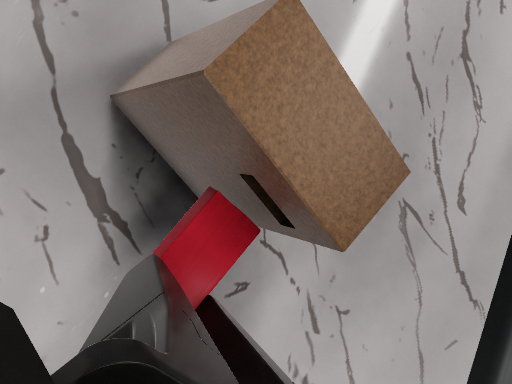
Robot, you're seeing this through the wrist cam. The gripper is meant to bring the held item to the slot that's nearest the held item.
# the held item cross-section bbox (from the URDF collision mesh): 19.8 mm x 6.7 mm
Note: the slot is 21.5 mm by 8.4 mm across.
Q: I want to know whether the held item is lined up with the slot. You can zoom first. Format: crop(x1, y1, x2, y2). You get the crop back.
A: crop(150, 100, 350, 300)
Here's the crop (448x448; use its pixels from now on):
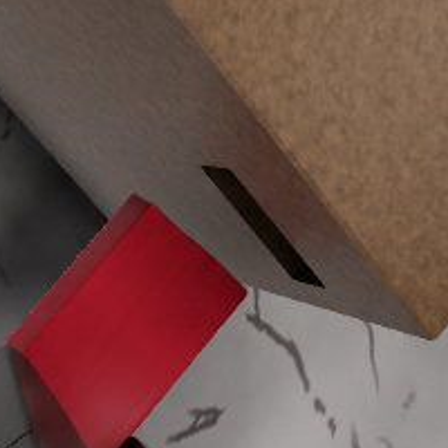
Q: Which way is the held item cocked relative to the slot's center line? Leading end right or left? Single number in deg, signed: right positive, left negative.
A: -3
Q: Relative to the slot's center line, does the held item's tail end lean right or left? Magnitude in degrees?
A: 3° right
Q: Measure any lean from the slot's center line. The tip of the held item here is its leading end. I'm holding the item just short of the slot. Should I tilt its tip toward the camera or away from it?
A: Away from the camera.
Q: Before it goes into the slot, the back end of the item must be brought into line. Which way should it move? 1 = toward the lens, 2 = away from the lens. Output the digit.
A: 1
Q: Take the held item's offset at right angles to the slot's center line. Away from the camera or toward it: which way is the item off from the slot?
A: away
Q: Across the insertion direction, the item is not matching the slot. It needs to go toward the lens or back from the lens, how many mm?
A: Toward the lens, 4.7 mm.
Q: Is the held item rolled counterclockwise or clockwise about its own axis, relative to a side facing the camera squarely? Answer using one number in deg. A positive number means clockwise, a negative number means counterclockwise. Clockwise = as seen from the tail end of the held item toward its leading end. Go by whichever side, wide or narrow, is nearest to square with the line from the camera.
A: +29
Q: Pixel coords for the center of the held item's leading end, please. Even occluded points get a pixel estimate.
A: [193, 241]
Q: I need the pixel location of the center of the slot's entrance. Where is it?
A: [263, 227]
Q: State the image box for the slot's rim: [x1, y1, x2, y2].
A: [198, 164, 327, 289]
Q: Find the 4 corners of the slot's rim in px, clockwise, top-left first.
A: [198, 164], [229, 168], [327, 289], [293, 279]
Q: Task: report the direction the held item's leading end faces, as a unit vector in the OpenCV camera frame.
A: [0.63, -0.76, 0.12]
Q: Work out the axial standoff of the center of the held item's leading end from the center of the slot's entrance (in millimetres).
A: 6.5
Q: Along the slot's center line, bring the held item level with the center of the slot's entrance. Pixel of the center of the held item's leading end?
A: [226, 206]
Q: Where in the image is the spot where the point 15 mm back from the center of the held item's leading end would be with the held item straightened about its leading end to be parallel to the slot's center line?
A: [114, 324]
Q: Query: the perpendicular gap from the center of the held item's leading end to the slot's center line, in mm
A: 7.1
